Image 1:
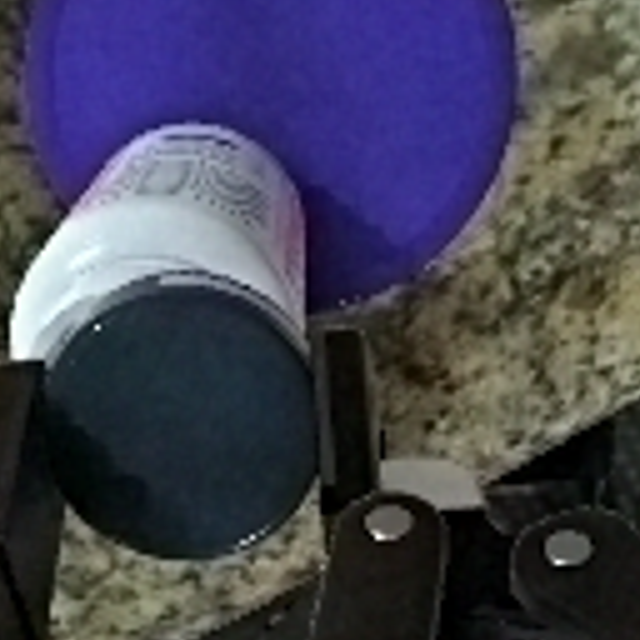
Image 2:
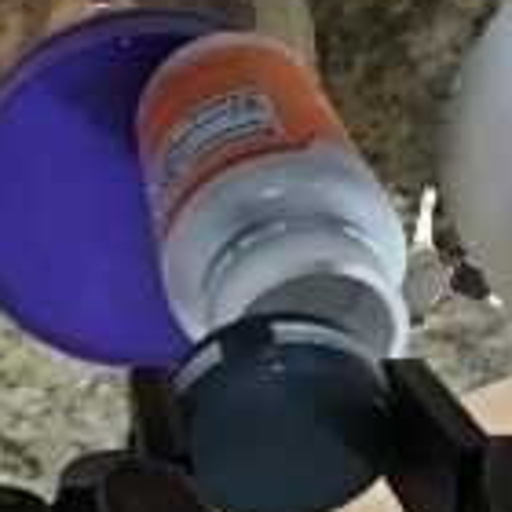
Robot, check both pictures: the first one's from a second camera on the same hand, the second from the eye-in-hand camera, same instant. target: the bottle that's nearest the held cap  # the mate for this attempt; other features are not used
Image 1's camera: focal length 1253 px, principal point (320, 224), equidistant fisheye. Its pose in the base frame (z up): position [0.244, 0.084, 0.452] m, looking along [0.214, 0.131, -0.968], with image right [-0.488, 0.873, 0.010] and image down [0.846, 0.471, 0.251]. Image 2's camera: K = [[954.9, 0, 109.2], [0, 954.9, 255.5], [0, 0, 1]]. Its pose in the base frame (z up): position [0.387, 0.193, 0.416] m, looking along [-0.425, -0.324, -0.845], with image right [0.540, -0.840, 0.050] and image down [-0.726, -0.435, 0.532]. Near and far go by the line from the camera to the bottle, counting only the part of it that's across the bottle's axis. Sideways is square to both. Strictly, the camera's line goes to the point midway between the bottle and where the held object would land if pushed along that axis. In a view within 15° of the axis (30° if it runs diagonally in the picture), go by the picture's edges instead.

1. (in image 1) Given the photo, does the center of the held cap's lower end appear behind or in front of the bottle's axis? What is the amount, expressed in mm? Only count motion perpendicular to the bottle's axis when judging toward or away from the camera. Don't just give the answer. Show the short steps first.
Image 1: leading end at (188, 401), bottle at (136, 401)
Image 2: leading end at (271, 394), bottle at (312, 342)
Let g be the gap along the axis, d the offset away from image 1's camera, and s the offset to the right in image 1
s ≈ 7.3 mm
In image 1 it looks -2.4 mm out along the axis: 0.4 g + 0.91 d - 0.04 s = -2.4
In image 2 it looks 6.5 mm out along the axis: 0.64 g - 0.56 d - 0.52 s = 6.5
Solving: g = 10.2 mm, d = -6.8 mm
So: in front, 6.8 mm
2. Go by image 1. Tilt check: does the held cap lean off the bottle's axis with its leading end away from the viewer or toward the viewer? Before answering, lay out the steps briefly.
If it were straight, the held cap would be seen about 23° from end-on
It's seen about 20° from end-on
Its back end leans 23 - 20 = 3° toward the viewer, so its leading end points away from the viewer
So: away
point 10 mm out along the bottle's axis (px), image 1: (127, 428)
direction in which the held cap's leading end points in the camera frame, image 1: [-0.02, -0.20, 0.98]
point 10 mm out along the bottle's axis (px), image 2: (325, 376)
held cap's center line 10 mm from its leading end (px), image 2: (282, 435)
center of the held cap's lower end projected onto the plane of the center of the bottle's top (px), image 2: (261, 359)
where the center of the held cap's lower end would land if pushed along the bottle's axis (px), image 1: (194, 375)
